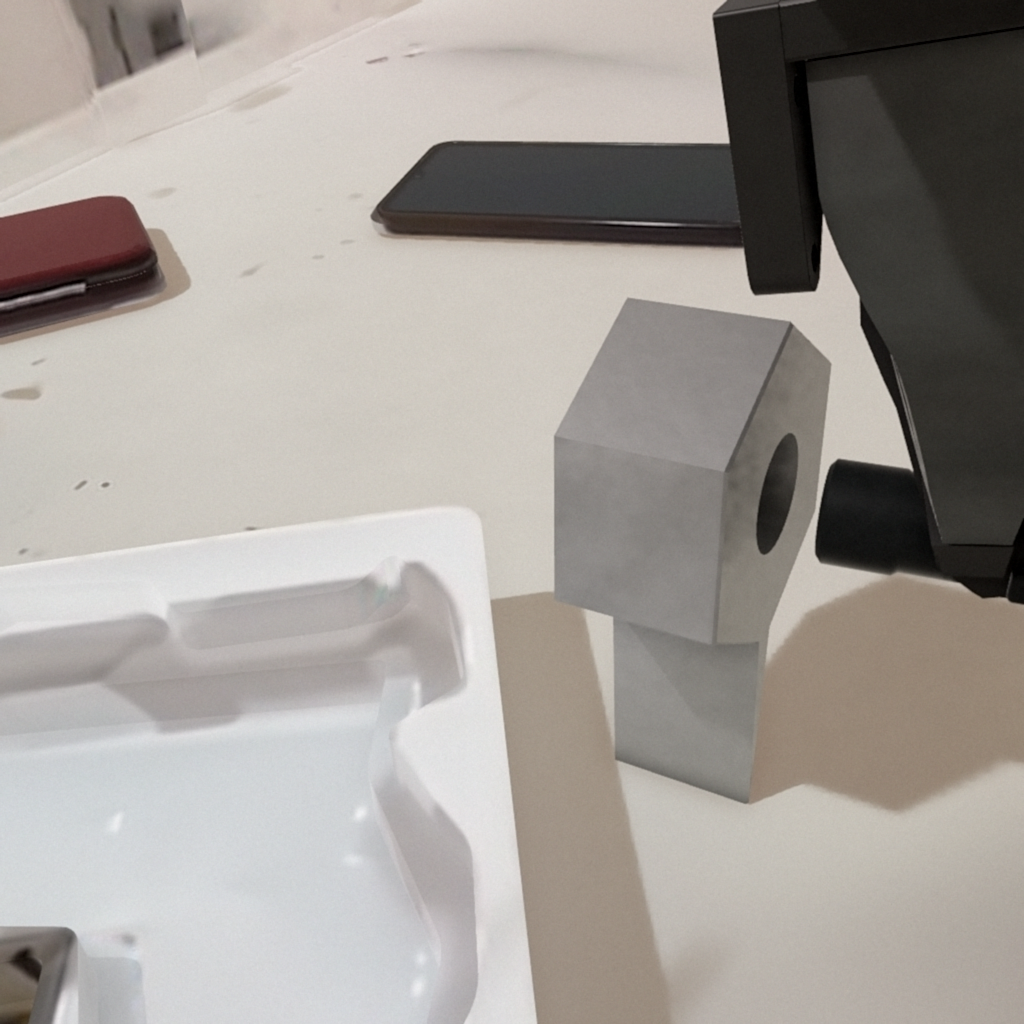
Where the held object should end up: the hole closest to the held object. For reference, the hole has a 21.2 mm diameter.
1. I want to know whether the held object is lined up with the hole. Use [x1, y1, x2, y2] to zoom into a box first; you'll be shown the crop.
[680, 410, 1000, 730]
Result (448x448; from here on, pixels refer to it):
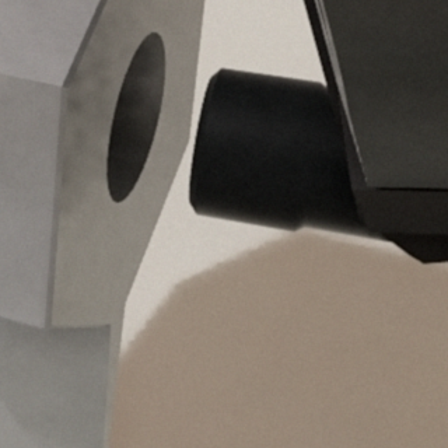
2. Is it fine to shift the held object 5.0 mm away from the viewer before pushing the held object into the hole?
Not yet. Tilt the held object's back end 3° toward the bottom of the picture and 7° toward the viewer, pivoting on its leading end. Then make that move, and push it straight in.
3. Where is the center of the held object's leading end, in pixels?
[200, 140]
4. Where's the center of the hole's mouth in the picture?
[137, 117]
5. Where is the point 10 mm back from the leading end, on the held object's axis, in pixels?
[289, 154]
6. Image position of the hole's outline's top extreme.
[156, 32]
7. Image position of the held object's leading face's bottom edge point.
[188, 213]
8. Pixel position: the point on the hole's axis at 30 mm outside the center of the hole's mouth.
[393, 173]
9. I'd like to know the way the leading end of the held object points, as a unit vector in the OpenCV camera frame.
[-0.93, -0.16, 0.34]
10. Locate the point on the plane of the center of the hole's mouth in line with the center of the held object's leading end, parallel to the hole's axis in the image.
[124, 123]
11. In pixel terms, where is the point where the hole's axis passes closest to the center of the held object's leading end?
[211, 134]
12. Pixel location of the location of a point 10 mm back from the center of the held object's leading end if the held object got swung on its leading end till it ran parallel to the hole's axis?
[287, 159]
